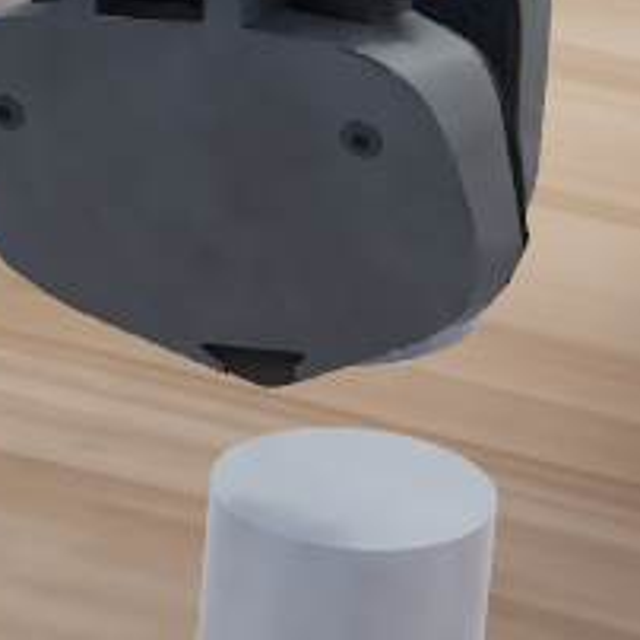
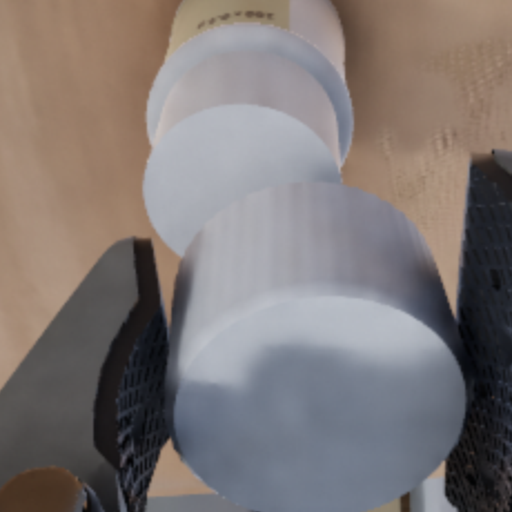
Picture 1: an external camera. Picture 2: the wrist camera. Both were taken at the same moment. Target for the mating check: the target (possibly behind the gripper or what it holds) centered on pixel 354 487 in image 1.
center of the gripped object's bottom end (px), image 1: (321, 288)
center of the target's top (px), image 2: (243, 195)
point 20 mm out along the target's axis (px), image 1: (369, 320)
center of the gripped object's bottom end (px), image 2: (307, 298)
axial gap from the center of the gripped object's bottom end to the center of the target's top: 0.0268 m
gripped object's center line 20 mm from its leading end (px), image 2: (318, 394)
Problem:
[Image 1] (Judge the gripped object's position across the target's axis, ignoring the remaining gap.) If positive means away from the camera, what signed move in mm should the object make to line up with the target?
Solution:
+8.5 mm
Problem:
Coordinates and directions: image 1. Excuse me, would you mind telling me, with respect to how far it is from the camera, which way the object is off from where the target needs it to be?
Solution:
Too near the camera
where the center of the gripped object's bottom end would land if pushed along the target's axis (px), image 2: (305, 201)
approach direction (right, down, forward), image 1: [-0.09, 0.93, 0.35]
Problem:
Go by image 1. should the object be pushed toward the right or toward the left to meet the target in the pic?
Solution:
toward the right
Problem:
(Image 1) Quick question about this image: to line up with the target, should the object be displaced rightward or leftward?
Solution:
It should be displaced rightward.
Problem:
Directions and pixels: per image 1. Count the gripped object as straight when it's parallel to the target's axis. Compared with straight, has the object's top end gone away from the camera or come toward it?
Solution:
Toward
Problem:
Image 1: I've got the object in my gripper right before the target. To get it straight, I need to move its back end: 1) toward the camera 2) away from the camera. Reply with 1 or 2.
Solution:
2
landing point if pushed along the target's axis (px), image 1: (302, 515)
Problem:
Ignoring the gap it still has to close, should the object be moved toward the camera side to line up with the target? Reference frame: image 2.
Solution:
Yes
